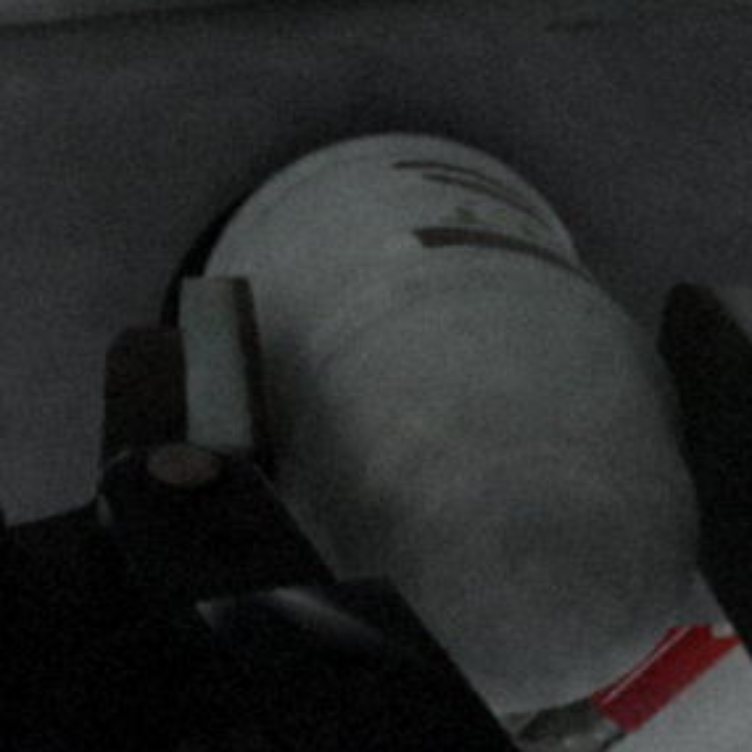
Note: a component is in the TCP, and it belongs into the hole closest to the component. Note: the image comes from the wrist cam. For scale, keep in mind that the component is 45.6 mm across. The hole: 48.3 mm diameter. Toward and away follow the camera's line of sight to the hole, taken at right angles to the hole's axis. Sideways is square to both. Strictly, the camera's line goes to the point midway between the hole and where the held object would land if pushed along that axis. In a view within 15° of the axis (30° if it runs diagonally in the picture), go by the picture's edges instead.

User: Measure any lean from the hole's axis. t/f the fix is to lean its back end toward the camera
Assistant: false
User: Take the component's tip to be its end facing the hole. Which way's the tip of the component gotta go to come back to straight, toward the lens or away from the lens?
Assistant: Toward
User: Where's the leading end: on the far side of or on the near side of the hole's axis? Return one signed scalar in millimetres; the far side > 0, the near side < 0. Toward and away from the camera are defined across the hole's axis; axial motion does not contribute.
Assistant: -2.7
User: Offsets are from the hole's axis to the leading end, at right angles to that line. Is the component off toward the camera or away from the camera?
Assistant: toward the camera
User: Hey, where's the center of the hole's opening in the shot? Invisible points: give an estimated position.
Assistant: (355, 348)
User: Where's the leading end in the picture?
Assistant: (389, 324)
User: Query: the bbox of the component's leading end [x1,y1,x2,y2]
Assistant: [195, 132, 581, 505]
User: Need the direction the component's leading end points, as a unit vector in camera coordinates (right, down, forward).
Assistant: [-0.01, -0.25, 0.97]
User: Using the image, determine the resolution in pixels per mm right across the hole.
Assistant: 8.3
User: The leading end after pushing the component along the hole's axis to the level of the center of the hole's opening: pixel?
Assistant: (381, 310)
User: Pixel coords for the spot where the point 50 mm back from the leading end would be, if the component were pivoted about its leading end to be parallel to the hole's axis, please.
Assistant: (507, 526)
